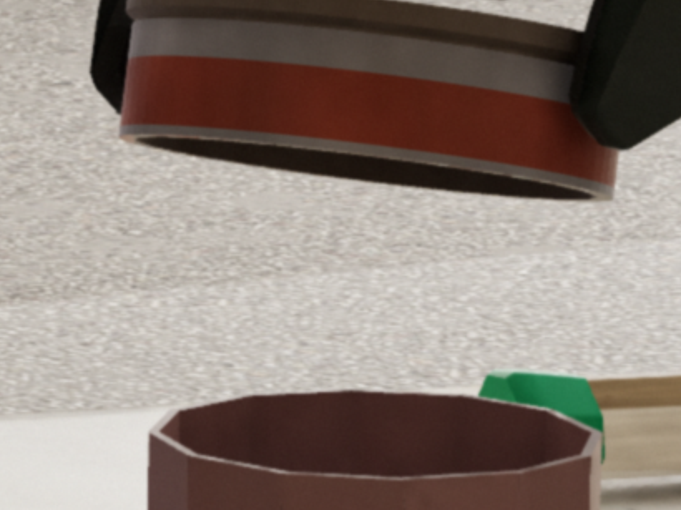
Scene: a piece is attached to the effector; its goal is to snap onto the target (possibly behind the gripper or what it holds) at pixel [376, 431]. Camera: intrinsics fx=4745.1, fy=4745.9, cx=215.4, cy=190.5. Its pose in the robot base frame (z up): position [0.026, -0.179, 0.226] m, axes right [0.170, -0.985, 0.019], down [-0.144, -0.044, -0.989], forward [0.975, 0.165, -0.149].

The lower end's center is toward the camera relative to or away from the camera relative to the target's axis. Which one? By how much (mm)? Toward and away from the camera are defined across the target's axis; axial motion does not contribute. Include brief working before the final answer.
Lower end at [365, 168], target at [376, 431]
Gap along the axis ≈ 34.8 mm
Pushed straight on, it lands at [359, 421]
Its miss has a component of 9.7 px away from the camera
Scale that way ≈ 1.46 px/mm
Offset = 9.7 / 1.46 = 6.6 mm
Answer: 6.6 mm away

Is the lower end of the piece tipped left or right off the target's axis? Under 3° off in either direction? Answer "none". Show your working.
Lower end at [365, 168]
20 mm back along its center line: [383, 22]
If it were straight, that would be at [368, 21]
The difference has a component of 14.9 px right
At about 7.42 px/mm, that's 14.9 / 7.42 = 2.0 mm
Its top leans asin(2.0 / 20) = 6° that way, so its lower end points left
Answer: Left

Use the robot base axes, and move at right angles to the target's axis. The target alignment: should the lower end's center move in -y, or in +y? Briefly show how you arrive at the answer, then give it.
Move right ≈ 2.4 mm, along [0.13, -0.99, 0.00]
Move away from the camera ≈ -6.6 mm, along [0.99, 0.13, 0.00]
y: 2.4 × -0.99 + -6.6 × 0.13 = -3.2 mm
Answer: -y

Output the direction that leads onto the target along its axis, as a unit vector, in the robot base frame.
[0.00, 0.00, -1.00]

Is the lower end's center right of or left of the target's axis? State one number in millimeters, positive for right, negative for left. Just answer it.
-2.4

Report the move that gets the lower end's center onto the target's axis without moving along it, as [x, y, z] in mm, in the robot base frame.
[-6.3, -3.2, 0.0]

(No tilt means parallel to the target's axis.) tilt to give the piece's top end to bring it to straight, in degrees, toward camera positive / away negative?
+11°

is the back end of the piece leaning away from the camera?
yes

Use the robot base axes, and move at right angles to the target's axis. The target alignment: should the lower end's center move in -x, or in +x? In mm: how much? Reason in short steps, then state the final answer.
Move right ≈ 2.4 mm, along [0.13, -0.99, 0.00]
Move away from the camera ≈ -6.6 mm, along [0.99, 0.13, 0.00]
x: 2.4 × 0.13 + -6.6 × 0.99 = -6.2 mm
Answer: 6.2 mm -x

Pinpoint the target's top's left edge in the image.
[149, 425]

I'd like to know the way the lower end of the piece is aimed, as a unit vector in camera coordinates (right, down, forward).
[-0.13, 0.99, -0.05]

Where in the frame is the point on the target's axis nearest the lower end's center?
[382, 176]
